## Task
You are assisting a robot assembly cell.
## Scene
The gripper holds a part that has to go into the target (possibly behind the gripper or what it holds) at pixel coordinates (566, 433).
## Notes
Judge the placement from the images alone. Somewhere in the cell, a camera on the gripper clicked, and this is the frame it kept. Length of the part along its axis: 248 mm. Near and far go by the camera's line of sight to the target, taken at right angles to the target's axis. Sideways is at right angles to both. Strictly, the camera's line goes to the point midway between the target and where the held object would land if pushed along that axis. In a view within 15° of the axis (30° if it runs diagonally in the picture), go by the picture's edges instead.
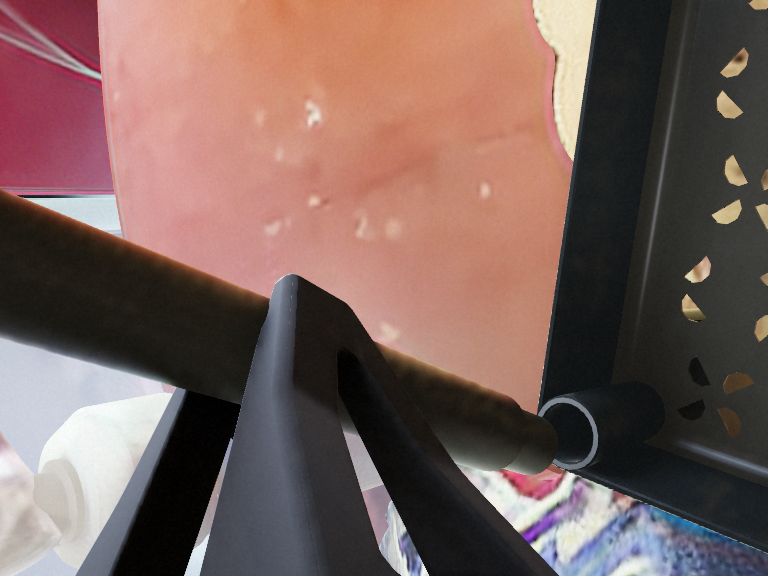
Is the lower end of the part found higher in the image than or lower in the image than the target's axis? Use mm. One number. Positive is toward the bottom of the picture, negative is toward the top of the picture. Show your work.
Leading end at (532, 445), target at (566, 433)
Gap along the axis ≈ 13.4 mm
Pushed straight in, it lands at (564, 434)
Its miss has a component of 0.7 px toward the bottom of the picture
Scale that way ≈ 4.32 px/mm
Offset = 0.7 / 4.32 = 0.2 mm
So: 0.2
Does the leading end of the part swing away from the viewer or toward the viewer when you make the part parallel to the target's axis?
Toward
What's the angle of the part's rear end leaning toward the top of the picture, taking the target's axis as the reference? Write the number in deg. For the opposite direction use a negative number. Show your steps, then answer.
Leading end at (532, 445)
50 mm back along its center line: (399, 400)
If it were straight, that would be at (376, 496)
The difference has a component of 82.7 px toward the top of the picture
At about 5.46 px/mm, that's 82.7 / 5.46 = 15.1 mm
Its rear end leans asin(15.1 / 50) = 18° that way, so its leading end points toward the bottom of the picture
So: 18
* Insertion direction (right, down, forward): [0.70, -0.06, 0.71]
